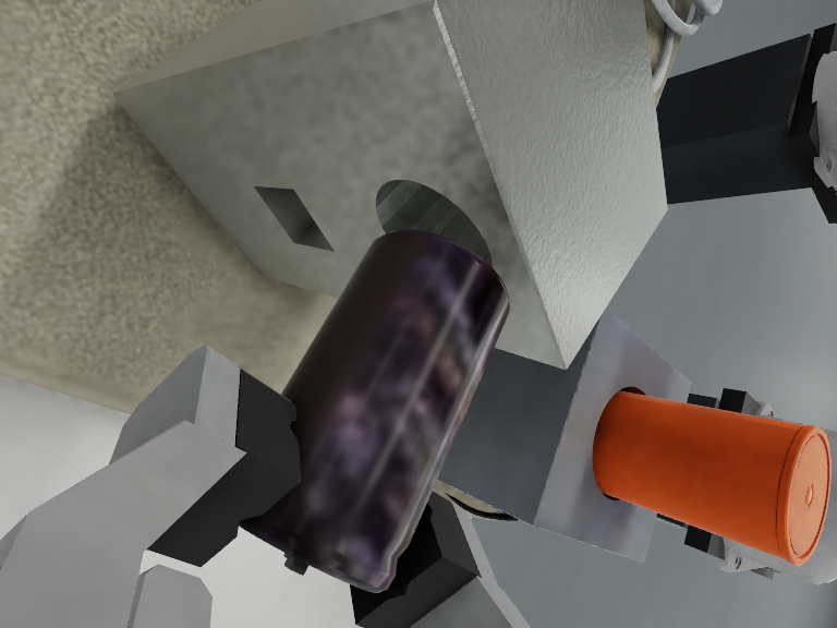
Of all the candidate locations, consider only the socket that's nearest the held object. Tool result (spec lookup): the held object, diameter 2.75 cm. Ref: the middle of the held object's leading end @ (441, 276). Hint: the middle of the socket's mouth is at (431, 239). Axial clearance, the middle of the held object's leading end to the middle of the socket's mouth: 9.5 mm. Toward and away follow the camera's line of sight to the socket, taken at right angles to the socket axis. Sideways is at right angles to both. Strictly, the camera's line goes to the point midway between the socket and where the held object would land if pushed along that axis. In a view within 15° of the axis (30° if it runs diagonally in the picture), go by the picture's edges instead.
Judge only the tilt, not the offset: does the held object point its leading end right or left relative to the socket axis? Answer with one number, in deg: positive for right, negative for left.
-11
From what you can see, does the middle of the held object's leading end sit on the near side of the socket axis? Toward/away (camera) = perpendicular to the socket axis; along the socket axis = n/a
Yes
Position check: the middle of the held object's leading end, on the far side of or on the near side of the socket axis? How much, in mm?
Near side, 8.6 mm
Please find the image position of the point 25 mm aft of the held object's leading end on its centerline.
(379, 397)
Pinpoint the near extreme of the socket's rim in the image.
(457, 206)
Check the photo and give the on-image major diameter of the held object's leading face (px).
149 px
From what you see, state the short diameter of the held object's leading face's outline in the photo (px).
71 px
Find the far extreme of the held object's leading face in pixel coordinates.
(419, 299)
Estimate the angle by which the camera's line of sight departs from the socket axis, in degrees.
59 degrees
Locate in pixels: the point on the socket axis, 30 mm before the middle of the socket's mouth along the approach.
(335, 346)
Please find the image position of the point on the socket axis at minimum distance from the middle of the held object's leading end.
(403, 270)
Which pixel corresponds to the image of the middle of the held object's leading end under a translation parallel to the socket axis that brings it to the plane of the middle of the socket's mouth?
(470, 242)
